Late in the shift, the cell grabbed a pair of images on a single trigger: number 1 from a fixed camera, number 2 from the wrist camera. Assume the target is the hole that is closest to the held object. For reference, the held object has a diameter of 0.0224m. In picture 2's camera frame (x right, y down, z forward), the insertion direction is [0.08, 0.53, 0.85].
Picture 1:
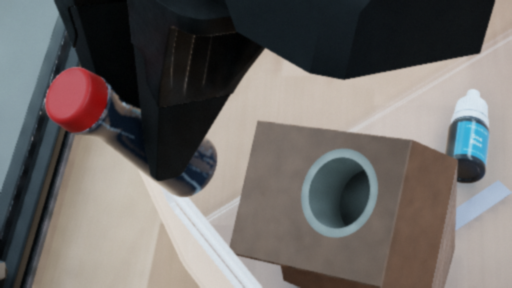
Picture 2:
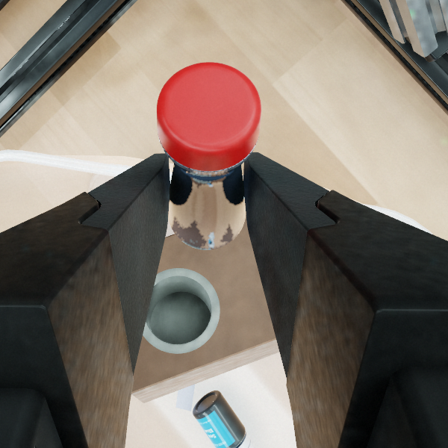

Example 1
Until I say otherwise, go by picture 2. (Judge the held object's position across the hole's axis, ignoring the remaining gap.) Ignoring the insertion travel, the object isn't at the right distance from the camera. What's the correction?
Bring it closer to the camera.
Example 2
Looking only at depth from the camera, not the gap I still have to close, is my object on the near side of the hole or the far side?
It's on the far side.
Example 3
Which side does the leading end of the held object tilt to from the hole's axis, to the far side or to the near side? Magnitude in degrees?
9° to the far side
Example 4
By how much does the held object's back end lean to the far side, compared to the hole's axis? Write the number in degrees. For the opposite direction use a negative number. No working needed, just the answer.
-9
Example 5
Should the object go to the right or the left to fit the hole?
It should go to the left.
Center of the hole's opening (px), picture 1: (338, 192)
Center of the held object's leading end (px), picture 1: (190, 166)
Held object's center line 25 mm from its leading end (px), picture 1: (145, 139)
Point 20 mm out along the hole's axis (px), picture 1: (309, 183)
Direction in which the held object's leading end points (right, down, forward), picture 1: [0.53, 0.35, 0.77]
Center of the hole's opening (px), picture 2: (177, 308)
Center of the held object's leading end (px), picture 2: (206, 212)
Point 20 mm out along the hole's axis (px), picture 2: (173, 294)
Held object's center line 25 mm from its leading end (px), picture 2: (206, 182)
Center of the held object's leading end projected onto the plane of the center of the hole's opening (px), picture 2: (209, 284)
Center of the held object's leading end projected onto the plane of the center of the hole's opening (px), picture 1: (302, 200)
